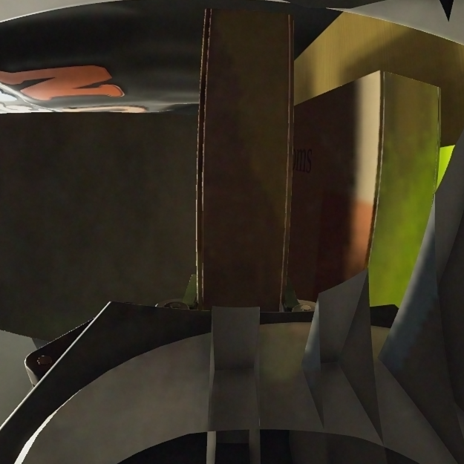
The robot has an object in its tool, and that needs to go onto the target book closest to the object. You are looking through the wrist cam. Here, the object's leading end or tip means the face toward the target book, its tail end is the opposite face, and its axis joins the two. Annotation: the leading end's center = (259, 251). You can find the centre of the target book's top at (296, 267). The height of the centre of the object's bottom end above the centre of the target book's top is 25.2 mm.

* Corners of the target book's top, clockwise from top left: (276, 112), (380, 68), (309, 460), (258, 336)
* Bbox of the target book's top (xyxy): [258, 68, 380, 460]
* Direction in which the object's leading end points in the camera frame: [0.99, 0.02, 0.11]
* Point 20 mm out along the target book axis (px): (269, 267)
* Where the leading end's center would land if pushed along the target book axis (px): (291, 251)
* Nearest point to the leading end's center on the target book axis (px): (262, 268)
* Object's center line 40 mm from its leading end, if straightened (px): (204, 250)

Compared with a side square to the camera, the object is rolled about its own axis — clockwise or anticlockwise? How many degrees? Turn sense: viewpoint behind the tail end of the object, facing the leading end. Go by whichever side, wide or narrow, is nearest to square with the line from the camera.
Clockwise, 18°

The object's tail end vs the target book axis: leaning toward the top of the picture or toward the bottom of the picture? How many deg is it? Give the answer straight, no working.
0°

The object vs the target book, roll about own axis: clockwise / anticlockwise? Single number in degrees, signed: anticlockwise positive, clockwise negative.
1

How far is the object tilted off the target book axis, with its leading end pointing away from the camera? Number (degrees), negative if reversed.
-5

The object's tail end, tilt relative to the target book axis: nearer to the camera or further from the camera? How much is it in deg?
Further, 5°

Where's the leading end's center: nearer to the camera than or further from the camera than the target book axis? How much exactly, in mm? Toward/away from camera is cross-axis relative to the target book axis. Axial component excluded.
Further, 9.9 mm

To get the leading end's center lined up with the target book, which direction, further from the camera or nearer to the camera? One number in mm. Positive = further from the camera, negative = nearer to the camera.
-9.9
